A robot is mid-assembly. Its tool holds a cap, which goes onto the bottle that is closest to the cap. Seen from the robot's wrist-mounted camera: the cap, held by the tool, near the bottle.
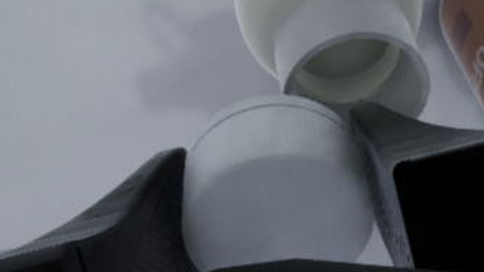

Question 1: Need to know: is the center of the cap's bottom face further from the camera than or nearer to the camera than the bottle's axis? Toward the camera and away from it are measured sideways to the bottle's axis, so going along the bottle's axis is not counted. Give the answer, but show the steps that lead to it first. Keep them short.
Leading end at [273, 169], bottle at [357, 94]
Gap along the axis ≈ 7.0 mm
Pushed straight on, it lands at [271, 147]
Its miss has a component of 35.2 px further from the camera
Scale that way ≈ 3.4 px/mm
Offset = 35.2 / 3.4 = 10.4 mm
Final answer: Further
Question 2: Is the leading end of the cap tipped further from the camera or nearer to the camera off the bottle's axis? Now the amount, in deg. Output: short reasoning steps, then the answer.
If it were straight, the cap would be seen about 45° from end-on
It's seen about 40° from end-on
Its rear end leans 45 - 40 = 5° nearer to the camera, so its leading end points further from the camera
Final answer: 5° further
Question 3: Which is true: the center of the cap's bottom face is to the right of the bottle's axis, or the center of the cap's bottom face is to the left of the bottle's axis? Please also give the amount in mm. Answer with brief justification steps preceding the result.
Leading end at [273, 169], bottle at [357, 94]
Gap along the axis ≈ 7.0 mm
Pushed straight on, it lands at [271, 147]
Its miss has a component of 94.6 px to the left
Scale that way ≈ 4.4 px/mm
Offset = 94.6 / 4.4 = 21.5 mm
Final answer: 21.5 mm left
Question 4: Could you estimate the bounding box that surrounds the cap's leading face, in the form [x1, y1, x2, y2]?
[185, 94, 360, 237]
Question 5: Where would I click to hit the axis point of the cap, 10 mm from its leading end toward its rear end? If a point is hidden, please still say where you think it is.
[276, 202]
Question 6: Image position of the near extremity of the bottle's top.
[347, 32]
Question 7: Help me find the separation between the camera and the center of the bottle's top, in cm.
14.8 cm
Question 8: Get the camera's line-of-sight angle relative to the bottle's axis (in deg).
41
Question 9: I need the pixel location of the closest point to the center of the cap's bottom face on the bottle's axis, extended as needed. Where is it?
[363, 115]
